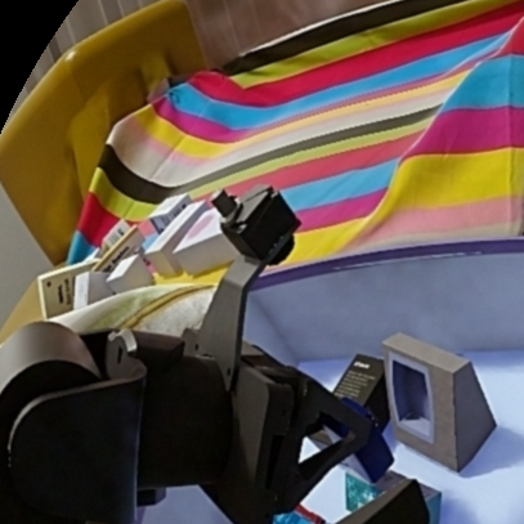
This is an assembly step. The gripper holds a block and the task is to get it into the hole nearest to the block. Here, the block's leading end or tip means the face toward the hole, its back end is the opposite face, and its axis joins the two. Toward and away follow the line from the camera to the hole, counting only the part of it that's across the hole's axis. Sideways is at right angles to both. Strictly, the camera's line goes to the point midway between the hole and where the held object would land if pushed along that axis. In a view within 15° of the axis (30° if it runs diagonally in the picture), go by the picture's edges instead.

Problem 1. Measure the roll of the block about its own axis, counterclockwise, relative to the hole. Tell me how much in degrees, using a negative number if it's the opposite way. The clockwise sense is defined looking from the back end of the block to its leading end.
1.7
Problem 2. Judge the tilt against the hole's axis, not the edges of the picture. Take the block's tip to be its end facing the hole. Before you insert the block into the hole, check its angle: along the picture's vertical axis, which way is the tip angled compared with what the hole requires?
Up
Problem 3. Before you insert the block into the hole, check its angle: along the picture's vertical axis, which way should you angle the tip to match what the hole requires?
Down
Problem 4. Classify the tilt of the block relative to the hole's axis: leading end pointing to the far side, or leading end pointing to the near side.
near side
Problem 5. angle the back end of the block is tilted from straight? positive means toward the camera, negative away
-14.0°
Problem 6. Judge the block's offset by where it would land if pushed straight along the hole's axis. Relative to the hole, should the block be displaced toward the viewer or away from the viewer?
Away from the viewer
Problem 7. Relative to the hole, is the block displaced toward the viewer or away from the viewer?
Toward the viewer
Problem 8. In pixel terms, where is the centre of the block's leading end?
(371, 428)
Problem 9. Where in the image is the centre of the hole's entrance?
(410, 399)
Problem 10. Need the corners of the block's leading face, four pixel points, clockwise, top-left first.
(343, 393), (371, 411), (398, 461), (370, 442)
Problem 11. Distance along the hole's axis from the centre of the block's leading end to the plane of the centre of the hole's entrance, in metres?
0.0419 m
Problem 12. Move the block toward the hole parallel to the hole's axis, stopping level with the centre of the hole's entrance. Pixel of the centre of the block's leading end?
(413, 397)
